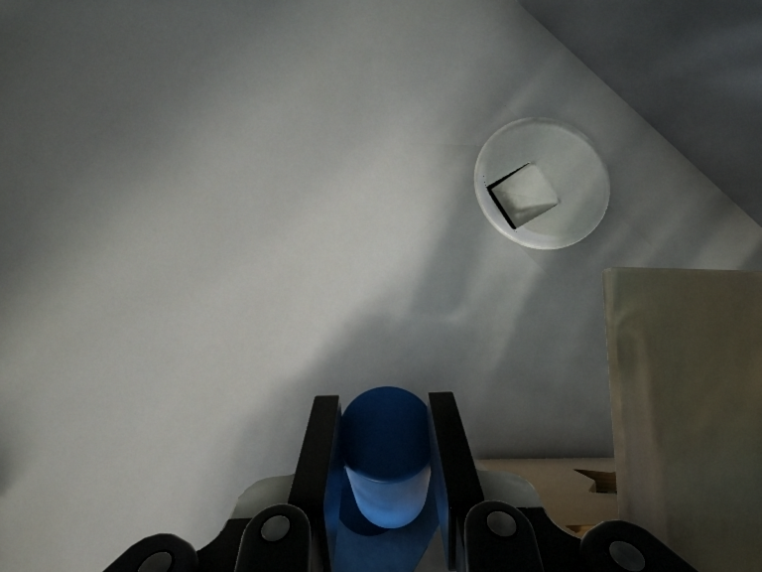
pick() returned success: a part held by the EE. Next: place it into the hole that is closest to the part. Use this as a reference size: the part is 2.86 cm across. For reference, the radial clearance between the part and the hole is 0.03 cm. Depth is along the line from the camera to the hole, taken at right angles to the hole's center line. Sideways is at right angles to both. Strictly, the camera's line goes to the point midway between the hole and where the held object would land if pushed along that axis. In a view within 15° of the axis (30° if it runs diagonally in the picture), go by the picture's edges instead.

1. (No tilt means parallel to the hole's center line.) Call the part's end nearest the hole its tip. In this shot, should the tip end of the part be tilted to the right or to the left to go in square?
It should be tilted to the left.
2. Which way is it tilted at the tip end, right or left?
right
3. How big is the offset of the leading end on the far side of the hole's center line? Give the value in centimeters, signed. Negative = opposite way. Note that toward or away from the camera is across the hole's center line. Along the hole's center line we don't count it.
0.41
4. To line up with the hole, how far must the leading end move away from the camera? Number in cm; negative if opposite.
-0.41
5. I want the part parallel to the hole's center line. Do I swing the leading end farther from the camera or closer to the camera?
Closer
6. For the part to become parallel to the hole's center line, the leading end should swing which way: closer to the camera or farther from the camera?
Closer
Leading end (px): [390, 487]
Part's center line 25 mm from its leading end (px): [389, 466]
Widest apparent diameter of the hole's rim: 80 px
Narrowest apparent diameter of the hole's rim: 73 px
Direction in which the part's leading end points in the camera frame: [0.04, 0.67, 0.74]
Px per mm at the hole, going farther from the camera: 2.7
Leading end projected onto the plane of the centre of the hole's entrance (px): [389, 490]
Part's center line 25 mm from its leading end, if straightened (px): [399, 465]
